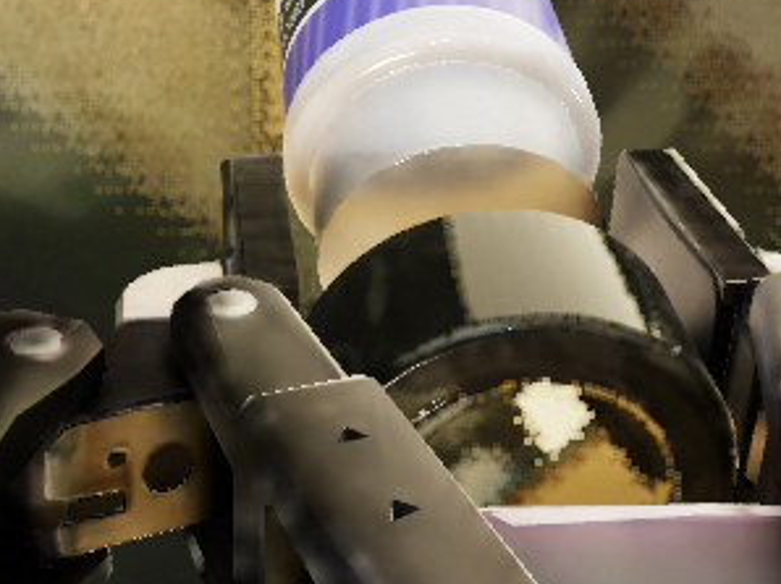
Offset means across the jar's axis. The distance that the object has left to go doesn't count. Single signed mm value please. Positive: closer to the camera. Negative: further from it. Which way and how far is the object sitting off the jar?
6.5
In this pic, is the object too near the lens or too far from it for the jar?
Too near
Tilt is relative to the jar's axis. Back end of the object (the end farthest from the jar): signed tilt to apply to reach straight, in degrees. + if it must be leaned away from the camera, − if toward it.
11.1°
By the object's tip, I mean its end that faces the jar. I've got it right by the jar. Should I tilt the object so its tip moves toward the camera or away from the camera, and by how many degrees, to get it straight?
Tip toward the camera, 11.1°
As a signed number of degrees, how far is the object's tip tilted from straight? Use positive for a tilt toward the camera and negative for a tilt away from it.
-11.1°
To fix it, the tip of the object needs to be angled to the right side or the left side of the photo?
It needs to be angled to the right side.
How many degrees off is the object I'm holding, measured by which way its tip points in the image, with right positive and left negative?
-3.0°
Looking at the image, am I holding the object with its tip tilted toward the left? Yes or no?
Yes
